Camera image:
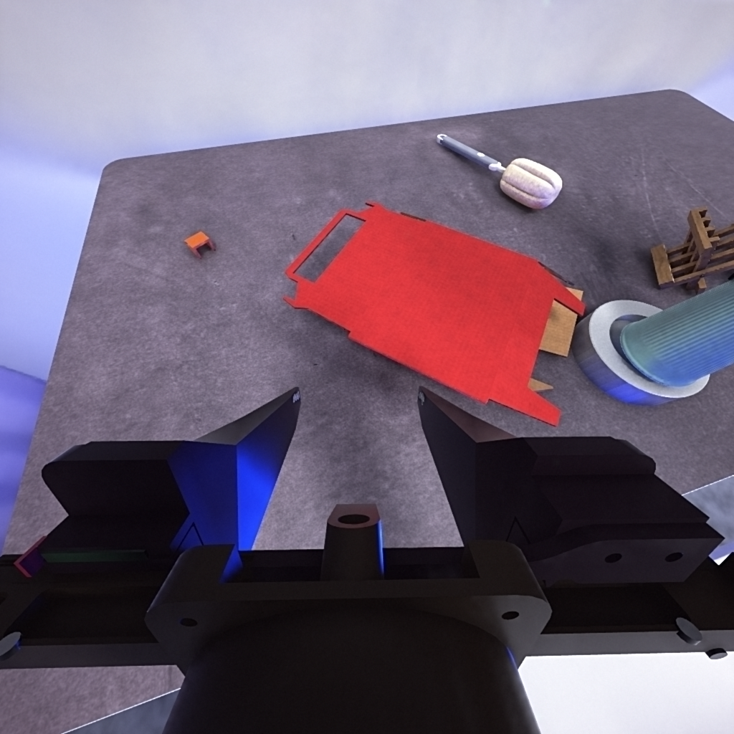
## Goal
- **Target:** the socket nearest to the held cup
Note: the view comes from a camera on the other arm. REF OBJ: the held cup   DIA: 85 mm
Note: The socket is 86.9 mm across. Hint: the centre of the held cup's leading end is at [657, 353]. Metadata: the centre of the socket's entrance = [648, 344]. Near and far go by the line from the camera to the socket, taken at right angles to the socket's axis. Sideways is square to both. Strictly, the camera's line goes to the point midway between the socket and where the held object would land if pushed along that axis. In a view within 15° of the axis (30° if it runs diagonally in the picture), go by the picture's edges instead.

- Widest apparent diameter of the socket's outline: 87 px
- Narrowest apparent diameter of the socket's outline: 52 px
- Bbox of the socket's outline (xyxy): [609, 314, 688, 377]
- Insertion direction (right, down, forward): [-0.01, 0.42, 0.91]
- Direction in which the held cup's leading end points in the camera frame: [-0.07, 0.44, 0.90]
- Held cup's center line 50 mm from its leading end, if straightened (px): [709, 329]
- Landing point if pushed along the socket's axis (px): [652, 355]
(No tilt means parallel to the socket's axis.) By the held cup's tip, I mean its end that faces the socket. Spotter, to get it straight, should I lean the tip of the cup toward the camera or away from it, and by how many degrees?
Away from the camera, 4°
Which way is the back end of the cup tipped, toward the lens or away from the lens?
Away from the lens
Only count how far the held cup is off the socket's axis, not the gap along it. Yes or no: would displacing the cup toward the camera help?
No
